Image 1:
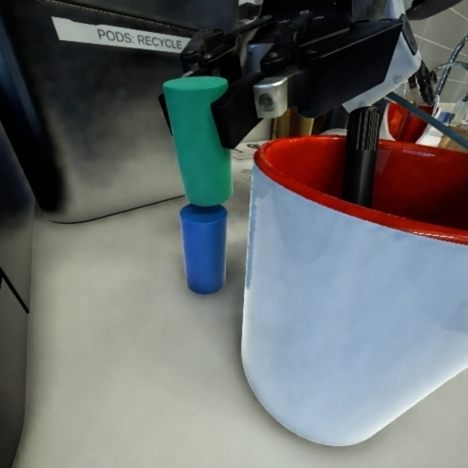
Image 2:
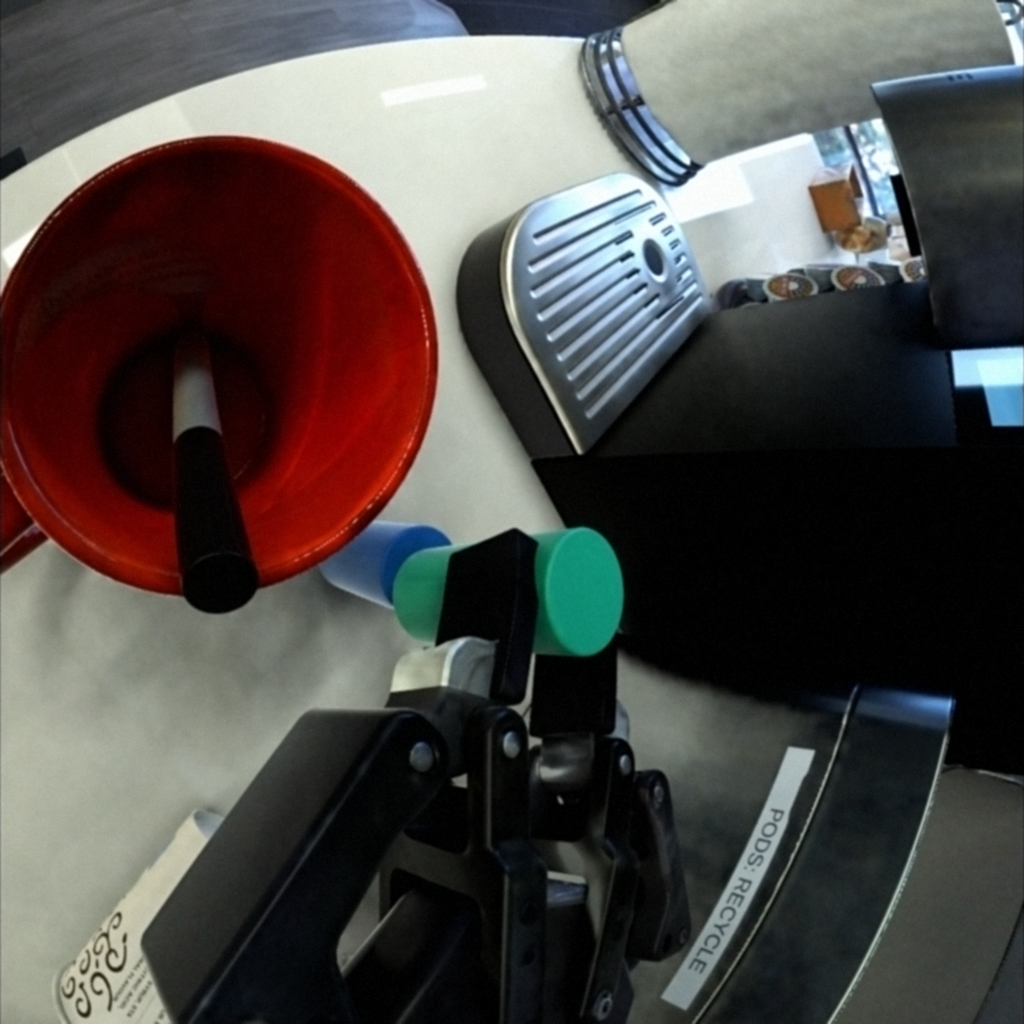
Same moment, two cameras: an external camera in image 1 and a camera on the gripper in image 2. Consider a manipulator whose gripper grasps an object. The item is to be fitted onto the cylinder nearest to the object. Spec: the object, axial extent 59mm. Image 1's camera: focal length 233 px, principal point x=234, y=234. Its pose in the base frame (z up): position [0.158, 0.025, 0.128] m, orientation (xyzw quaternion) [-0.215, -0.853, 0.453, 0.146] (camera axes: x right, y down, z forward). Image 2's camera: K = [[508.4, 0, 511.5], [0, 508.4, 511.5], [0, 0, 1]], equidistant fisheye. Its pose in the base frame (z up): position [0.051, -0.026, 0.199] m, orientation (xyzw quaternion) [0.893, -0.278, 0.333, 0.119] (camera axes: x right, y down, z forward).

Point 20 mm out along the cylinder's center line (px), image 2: x=458, y=579
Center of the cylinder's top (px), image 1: x=204, y=211

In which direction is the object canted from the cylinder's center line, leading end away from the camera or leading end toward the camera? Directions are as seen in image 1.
Away
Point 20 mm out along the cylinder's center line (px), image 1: x=203, y=180
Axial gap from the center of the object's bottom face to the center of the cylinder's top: 10 mm
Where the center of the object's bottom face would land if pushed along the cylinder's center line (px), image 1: x=209, y=207
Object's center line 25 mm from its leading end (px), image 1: x=204, y=154
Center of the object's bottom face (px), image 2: x=432, y=596
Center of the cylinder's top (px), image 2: x=422, y=571

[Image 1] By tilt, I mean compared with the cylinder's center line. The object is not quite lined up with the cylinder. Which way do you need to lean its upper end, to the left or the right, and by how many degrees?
To the right, 6°
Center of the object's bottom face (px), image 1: x=209, y=193
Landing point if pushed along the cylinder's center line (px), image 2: x=416, y=591

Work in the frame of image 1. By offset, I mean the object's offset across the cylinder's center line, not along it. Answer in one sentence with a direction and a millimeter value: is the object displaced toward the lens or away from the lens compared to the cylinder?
It is displaced 6 mm away from the lens.

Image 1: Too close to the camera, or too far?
Too far.
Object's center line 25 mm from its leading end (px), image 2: x=487, y=595

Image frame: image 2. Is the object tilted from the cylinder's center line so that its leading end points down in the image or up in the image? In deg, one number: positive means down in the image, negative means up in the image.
10

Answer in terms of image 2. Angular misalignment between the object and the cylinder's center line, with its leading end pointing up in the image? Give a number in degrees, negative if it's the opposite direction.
-10
